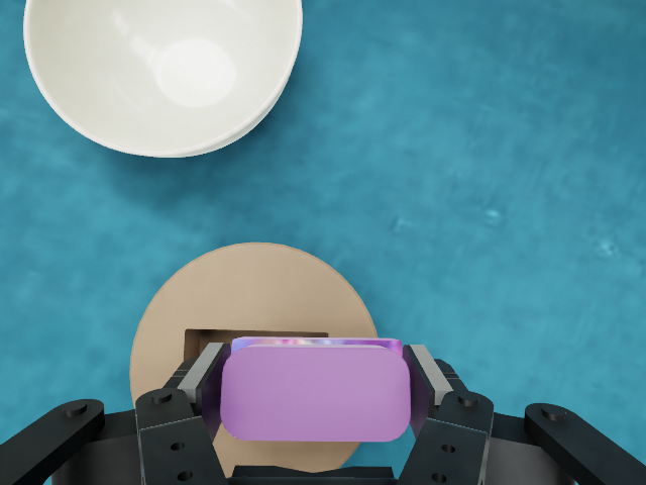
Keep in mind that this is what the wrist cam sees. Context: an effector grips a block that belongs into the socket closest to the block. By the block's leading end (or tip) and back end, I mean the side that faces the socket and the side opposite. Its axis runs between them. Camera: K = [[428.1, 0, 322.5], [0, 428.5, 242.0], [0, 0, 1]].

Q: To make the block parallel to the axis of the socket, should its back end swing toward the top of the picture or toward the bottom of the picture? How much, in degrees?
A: down, 5°
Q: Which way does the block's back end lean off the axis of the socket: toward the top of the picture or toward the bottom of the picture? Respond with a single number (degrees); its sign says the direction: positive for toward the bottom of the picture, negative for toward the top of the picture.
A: -5
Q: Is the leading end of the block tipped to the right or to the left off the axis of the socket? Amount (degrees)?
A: left, 1°
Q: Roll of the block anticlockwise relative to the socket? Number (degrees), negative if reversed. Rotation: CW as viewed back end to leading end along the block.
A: 1
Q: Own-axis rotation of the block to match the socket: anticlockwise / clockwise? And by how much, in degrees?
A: clockwise, 1°
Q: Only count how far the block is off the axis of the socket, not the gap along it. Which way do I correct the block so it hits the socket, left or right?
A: left
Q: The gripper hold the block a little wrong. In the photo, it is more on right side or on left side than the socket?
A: Right side
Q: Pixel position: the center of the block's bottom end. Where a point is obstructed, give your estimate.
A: [317, 377]
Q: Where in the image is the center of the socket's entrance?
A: [255, 368]
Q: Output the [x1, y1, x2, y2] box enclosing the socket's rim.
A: [180, 328, 328, 409]
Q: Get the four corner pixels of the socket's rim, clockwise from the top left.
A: [184, 328], [328, 332], [327, 409], [180, 404]
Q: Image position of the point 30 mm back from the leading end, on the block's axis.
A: [315, 388]
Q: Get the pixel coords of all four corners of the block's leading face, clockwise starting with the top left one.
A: [240, 336], [394, 338], [395, 420], [237, 418]
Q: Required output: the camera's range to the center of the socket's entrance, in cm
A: 19.5 cm
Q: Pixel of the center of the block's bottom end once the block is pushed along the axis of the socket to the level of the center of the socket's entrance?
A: [317, 370]
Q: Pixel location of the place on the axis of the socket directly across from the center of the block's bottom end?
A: [249, 375]
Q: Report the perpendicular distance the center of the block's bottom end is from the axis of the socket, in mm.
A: 27.1 mm
